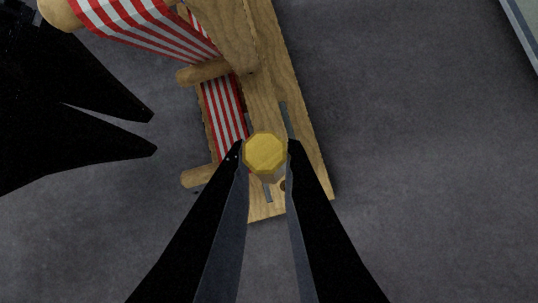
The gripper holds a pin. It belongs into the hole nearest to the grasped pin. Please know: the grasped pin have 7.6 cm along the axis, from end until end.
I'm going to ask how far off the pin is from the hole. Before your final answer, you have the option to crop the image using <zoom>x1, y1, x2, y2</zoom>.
<zoom>220, 120, 320, 220</zoom>
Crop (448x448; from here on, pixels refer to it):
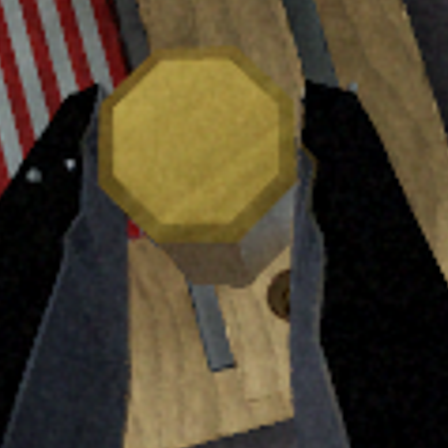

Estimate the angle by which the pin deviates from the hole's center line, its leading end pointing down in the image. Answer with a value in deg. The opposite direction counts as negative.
1

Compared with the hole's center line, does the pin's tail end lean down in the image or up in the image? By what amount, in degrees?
up, 1 deg

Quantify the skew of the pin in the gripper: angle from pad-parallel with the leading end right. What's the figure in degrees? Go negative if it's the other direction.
0

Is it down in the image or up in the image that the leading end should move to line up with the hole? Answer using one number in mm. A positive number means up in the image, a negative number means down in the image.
-2.2

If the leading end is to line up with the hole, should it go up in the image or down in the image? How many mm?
down, 2.2 mm

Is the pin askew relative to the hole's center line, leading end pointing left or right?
left

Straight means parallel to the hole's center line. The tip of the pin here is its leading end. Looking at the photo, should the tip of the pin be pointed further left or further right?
It should be pointed further right.
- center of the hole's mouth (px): (292,295)
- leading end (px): (237,264)
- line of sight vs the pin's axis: 6 deg
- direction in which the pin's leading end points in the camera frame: [0.05, 0.20, 0.98]

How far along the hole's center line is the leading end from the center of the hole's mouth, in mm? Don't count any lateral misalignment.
Can't tell exactly when looking along the axis: about 18 to 36 mm. A look from the side would settle it.
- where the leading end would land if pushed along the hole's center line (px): (258,280)
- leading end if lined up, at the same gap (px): (279,282)
